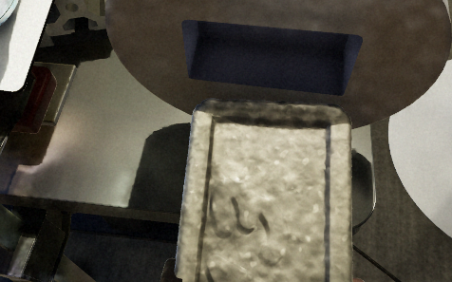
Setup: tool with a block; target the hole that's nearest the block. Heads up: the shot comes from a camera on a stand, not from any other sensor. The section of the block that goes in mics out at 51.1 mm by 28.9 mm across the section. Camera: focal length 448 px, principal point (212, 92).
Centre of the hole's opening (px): (266, 59)
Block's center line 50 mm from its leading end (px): (262, 261)
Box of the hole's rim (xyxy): [178, 18, 365, 96]
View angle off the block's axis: 75.2°
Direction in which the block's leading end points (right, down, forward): [0.09, -0.96, 0.28]
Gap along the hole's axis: 8.0 mm
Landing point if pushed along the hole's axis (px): (272, 89)
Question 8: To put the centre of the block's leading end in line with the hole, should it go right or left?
Left
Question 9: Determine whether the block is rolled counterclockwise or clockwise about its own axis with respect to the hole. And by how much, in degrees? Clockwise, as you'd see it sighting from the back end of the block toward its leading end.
Counterclockwise, 0.1°
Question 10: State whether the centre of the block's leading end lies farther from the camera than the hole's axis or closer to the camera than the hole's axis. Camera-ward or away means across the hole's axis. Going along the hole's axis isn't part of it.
Farther
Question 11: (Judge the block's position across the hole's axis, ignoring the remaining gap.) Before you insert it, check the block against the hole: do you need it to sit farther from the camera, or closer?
Closer
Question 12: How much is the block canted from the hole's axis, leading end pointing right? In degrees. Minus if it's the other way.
-3.8
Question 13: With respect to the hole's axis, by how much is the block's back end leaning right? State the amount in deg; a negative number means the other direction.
3.8
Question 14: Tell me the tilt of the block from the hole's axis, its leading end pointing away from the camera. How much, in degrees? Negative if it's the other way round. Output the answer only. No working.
-15.8
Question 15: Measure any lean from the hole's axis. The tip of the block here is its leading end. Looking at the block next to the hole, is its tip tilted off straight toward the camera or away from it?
Its tip is tilted off toward the camera.
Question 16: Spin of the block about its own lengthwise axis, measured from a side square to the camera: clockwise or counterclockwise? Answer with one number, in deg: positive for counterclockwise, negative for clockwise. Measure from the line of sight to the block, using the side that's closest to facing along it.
-1.2
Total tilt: 16.2°
